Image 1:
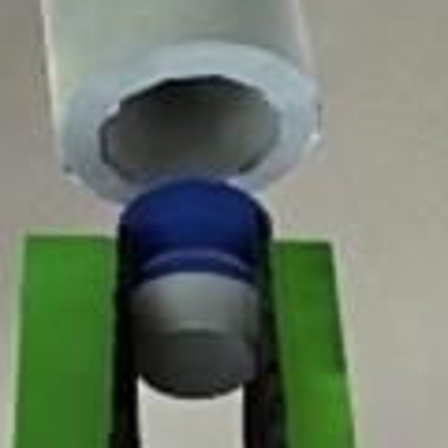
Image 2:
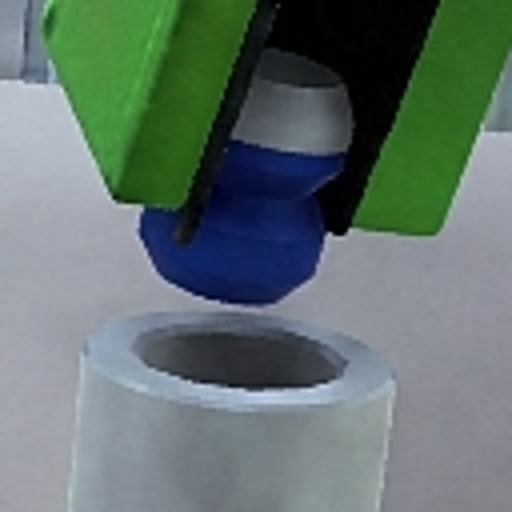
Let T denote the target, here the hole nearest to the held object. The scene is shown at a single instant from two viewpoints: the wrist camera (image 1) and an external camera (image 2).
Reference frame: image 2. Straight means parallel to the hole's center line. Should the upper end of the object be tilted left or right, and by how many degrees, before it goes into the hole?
Left, 9 degrees

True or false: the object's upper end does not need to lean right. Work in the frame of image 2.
true

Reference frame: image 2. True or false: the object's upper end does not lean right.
false

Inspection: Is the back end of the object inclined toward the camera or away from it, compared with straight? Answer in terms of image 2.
The back end is inclined 2° toward the camera.

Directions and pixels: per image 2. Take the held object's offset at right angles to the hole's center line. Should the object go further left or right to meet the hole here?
right

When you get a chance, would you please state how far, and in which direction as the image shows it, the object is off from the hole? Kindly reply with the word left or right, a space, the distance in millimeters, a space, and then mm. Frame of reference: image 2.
left 2.0 mm

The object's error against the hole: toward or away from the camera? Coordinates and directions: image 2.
Away
